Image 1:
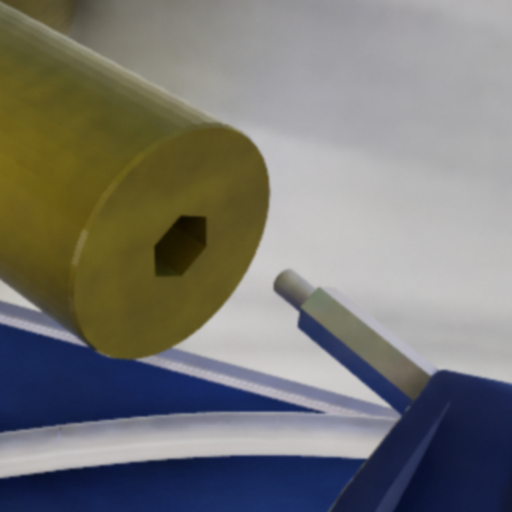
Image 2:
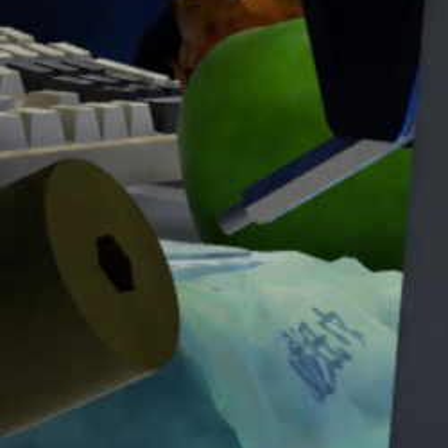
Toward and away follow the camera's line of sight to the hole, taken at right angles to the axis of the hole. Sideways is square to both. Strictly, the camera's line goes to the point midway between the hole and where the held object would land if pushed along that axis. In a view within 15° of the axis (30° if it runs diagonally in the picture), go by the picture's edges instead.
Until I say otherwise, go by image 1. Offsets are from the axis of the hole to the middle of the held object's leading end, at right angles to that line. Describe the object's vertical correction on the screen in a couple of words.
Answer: Move it down

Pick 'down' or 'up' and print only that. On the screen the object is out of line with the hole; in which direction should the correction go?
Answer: down

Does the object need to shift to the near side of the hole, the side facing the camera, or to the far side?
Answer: far

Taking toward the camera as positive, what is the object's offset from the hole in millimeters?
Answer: 2 mm

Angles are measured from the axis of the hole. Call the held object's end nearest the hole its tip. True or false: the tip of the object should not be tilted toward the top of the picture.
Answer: True

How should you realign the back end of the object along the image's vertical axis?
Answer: Tilt it up
